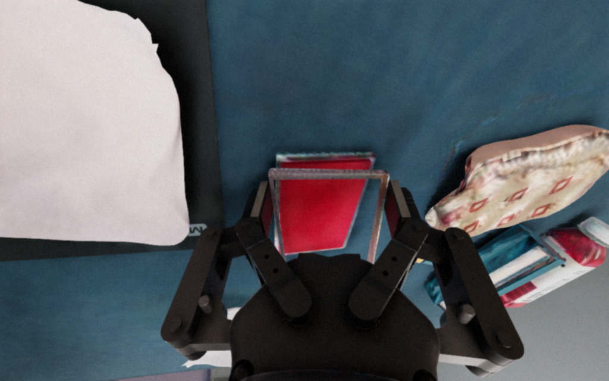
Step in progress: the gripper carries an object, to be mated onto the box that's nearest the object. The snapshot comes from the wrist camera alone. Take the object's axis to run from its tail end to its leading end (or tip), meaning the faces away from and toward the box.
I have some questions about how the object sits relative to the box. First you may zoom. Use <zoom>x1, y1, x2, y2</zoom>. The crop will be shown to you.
<zoom>210, 70, 460, 320</zoom>
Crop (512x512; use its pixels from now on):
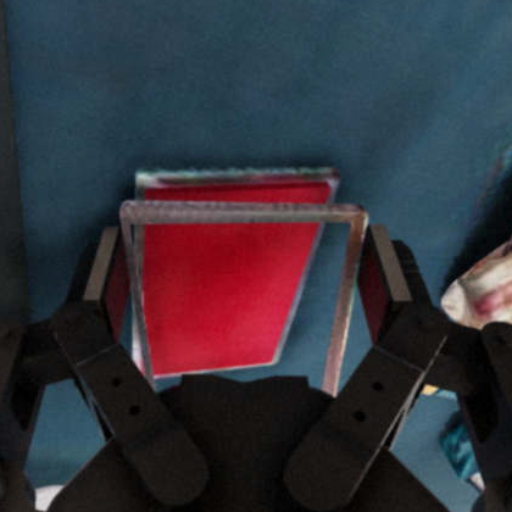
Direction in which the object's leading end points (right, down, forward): [0.05, -0.58, 0.81]
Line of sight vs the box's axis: 50°
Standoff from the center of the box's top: 28 mm

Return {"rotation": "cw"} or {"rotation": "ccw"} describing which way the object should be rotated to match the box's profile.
{"rotation": "cw"}
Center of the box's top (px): (222, 295)
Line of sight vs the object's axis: 46°

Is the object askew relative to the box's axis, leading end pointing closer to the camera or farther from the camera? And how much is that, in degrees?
10° farther
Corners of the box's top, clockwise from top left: (145, 193), (332, 186), (273, 362), (138, 378)
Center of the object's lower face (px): (241, 339)
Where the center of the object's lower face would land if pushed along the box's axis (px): (224, 289)

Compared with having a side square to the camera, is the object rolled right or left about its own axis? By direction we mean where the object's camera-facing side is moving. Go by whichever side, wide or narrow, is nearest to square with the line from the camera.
Right

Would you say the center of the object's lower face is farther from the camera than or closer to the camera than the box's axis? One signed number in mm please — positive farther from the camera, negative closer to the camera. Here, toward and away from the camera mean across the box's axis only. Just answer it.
-3

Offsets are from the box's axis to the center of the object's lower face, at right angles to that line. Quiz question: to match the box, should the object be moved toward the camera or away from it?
Away from it
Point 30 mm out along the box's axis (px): (240, 349)

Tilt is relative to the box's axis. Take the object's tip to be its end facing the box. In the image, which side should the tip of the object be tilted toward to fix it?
Left

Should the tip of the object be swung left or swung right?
It should be swung left.
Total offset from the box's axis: 4 mm
